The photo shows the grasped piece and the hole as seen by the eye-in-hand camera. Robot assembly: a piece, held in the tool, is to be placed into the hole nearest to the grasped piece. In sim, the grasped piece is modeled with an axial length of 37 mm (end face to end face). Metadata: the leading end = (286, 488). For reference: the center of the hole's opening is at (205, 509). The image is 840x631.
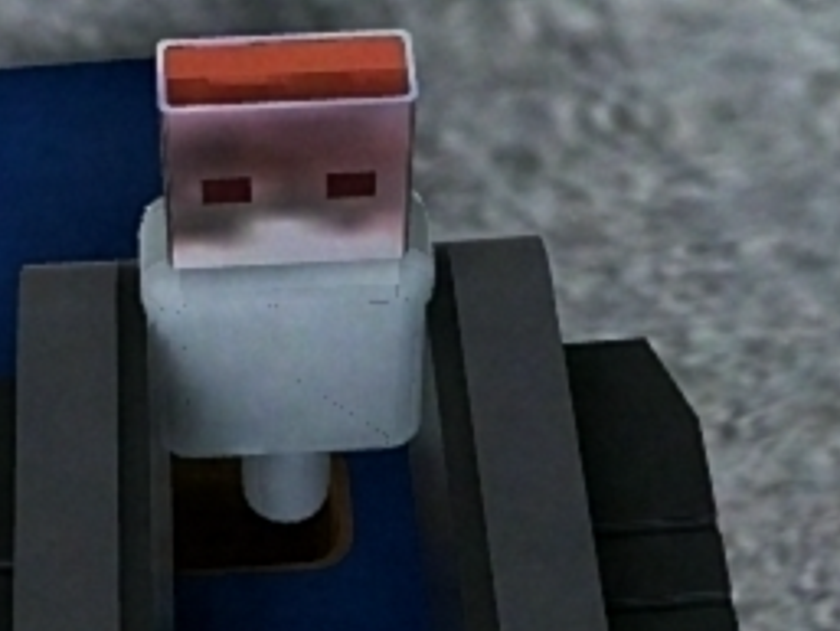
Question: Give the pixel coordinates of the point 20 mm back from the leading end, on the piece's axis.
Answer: (285, 285)

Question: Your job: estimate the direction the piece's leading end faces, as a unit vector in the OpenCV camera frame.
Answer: [0.02, 0.62, 0.78]

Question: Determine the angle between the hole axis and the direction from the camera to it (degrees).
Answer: 26°

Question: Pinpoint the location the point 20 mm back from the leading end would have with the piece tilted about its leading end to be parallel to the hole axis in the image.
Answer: (281, 313)

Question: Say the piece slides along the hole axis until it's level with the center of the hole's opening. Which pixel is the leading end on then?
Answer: (286, 509)

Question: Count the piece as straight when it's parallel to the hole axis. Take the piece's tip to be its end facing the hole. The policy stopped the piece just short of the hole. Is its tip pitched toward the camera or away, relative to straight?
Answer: Its tip is pitched toward the camera.

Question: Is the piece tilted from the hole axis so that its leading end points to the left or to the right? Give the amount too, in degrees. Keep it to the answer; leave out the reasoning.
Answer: left, 1°

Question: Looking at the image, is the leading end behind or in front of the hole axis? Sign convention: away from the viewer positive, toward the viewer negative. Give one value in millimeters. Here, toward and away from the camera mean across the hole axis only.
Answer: -0.3

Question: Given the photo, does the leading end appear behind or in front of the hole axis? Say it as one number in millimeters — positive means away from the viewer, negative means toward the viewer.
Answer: -0.3
